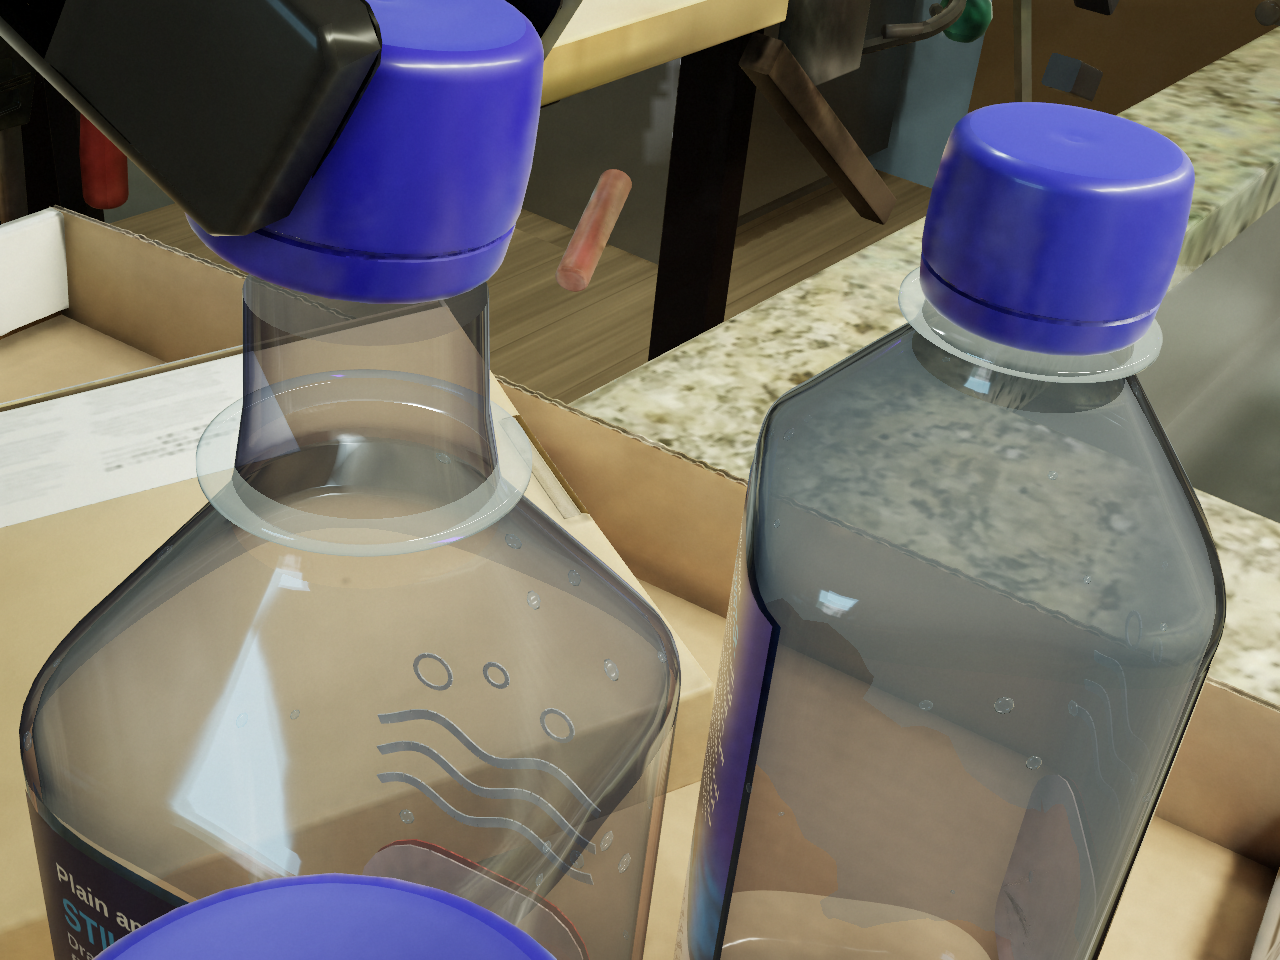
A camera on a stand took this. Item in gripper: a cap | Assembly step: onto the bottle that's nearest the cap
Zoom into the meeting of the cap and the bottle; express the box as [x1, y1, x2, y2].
[120, 0, 680, 560]
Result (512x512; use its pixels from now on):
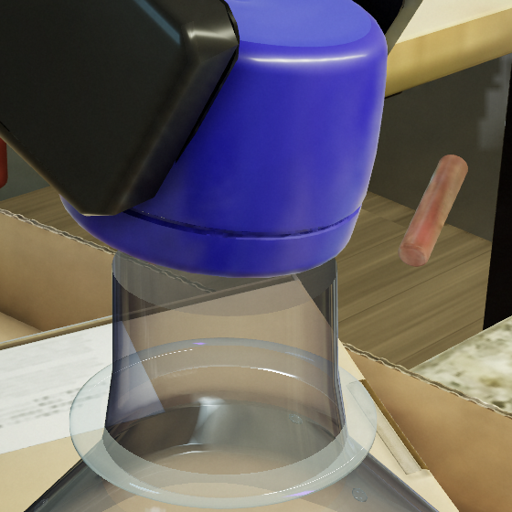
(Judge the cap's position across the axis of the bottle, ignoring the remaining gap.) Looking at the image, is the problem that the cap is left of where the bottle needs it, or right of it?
It's left of it.
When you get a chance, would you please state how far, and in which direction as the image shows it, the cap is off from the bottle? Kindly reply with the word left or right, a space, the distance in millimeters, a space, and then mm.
left 1.7 mm
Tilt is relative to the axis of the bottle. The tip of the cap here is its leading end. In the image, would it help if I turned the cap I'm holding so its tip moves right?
Yes
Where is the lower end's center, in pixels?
[207, 211]
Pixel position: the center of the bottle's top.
[225, 262]
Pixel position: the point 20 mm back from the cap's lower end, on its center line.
[234, 15]
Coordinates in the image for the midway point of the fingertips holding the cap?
[288, 99]
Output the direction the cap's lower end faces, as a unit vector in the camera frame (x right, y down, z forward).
[-0.23, 0.82, 0.52]
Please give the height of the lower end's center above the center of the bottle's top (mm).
5.6 mm
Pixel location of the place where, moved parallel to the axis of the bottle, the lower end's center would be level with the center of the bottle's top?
[208, 261]
